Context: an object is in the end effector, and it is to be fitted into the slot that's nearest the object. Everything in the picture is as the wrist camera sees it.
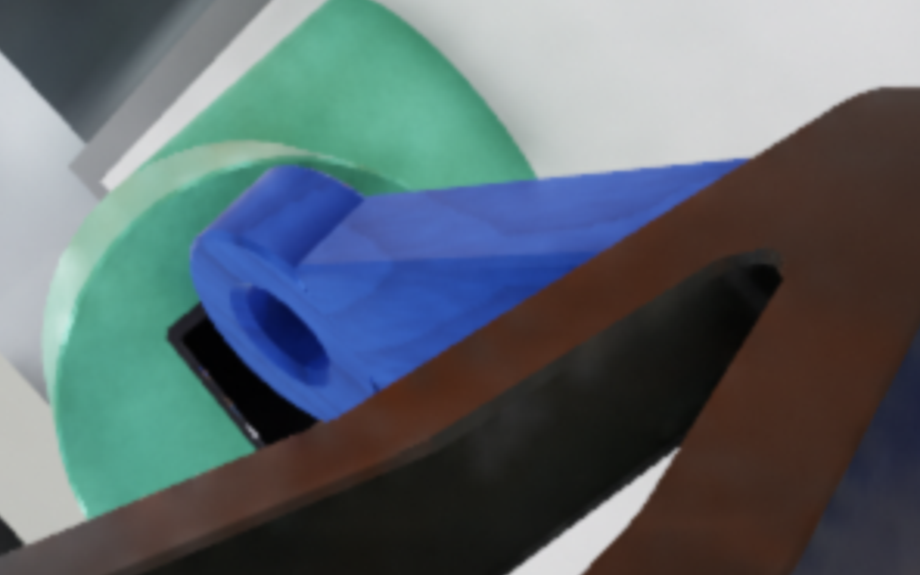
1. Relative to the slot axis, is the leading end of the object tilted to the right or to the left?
left
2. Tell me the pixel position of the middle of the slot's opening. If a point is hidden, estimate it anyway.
[296, 396]
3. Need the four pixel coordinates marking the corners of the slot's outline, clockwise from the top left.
[176, 340], [266, 267], [413, 452], [325, 524]
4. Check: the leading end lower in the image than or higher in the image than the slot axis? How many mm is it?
higher, 9.9 mm
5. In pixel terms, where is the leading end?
[255, 298]
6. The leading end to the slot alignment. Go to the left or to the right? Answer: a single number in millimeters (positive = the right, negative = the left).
4.5
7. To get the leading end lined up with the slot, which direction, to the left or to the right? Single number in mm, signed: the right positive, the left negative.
4.5
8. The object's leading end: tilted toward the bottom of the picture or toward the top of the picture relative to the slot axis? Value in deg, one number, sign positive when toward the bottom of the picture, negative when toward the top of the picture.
7
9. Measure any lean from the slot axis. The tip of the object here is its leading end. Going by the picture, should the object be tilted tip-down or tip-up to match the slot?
tip-up
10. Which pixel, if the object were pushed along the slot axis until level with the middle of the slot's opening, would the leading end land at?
[249, 293]
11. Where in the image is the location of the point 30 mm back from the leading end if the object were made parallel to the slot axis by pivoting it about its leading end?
[313, 348]
